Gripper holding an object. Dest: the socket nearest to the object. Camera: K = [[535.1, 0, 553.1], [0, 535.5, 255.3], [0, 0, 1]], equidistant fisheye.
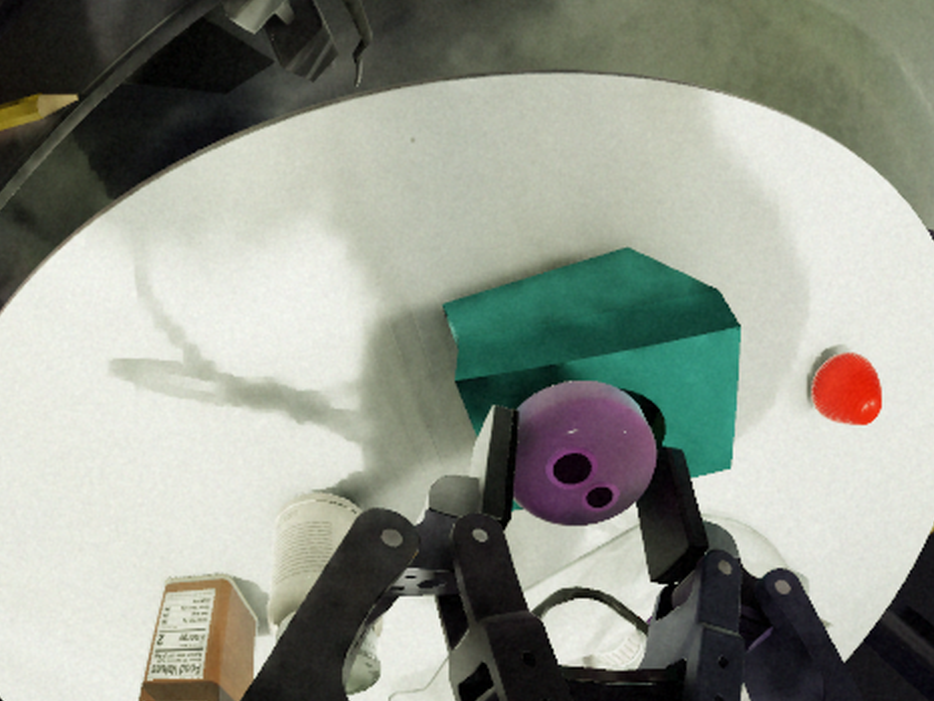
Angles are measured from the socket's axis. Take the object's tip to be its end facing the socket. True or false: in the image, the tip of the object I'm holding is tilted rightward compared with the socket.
False

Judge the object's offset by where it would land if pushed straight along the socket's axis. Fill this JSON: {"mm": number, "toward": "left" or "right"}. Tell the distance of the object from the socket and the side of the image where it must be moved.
{"mm": 6, "toward": "right"}

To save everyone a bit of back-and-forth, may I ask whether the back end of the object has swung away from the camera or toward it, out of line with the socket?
Toward

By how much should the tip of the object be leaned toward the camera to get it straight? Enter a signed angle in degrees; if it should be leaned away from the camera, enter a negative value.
13.7°

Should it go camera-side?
No.

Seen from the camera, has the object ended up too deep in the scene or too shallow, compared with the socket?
Too shallow
